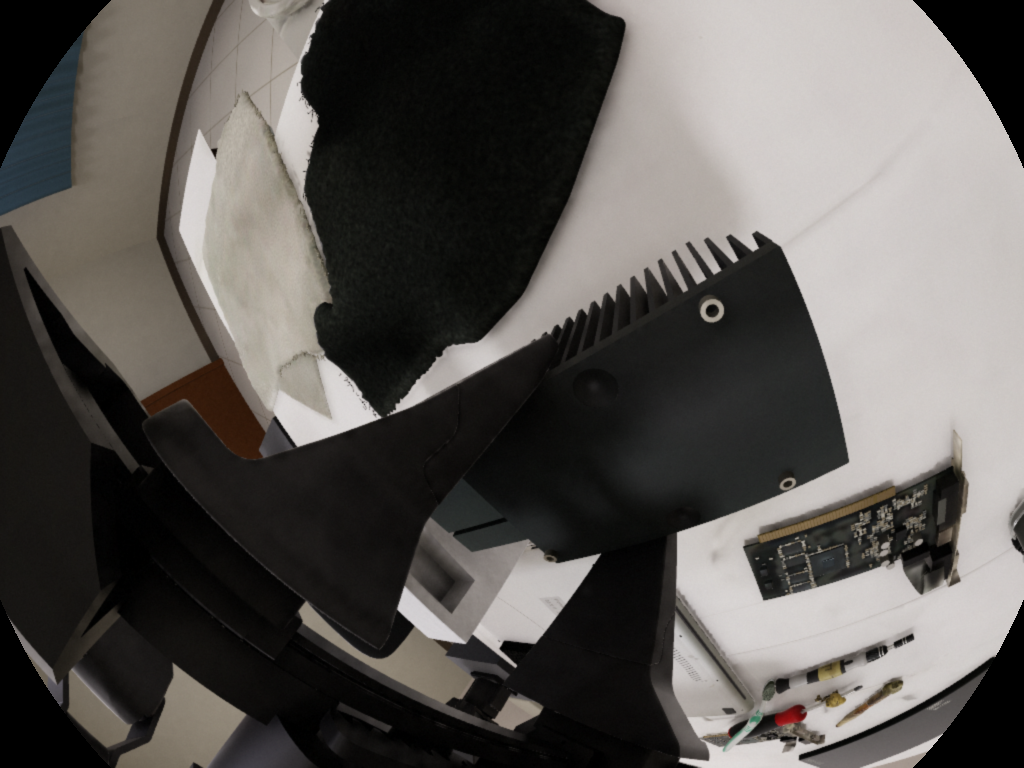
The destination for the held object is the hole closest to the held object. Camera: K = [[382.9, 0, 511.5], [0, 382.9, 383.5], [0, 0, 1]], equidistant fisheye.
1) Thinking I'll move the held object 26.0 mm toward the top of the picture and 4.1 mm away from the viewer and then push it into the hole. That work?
No. That move goes the wrong way. Swing the held object's back end 4.7 degrees toward the viewer, pivoting on its leading end. Roll it 9.9 degrees clockwise, as seen from its back end. Move the held object 26.0 mm toward the bottom of the picture and 4.1 mm away from the viewer. Then slide it straight in.
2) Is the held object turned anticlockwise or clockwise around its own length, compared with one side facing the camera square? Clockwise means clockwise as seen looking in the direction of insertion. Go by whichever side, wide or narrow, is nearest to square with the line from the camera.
anticlockwise
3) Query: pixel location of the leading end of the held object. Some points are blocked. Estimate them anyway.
(433, 493)
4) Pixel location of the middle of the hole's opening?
(423, 556)
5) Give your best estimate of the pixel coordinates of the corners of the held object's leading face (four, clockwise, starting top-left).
(396, 430), (486, 516), (471, 552), (371, 462)
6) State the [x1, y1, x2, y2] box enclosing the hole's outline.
[366, 495, 475, 614]
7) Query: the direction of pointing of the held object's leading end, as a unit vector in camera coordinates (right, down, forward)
[-0.72, 0.43, 0.54]
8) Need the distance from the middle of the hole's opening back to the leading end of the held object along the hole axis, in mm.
28.8
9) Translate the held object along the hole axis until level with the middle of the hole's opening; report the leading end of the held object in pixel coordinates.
(401, 505)
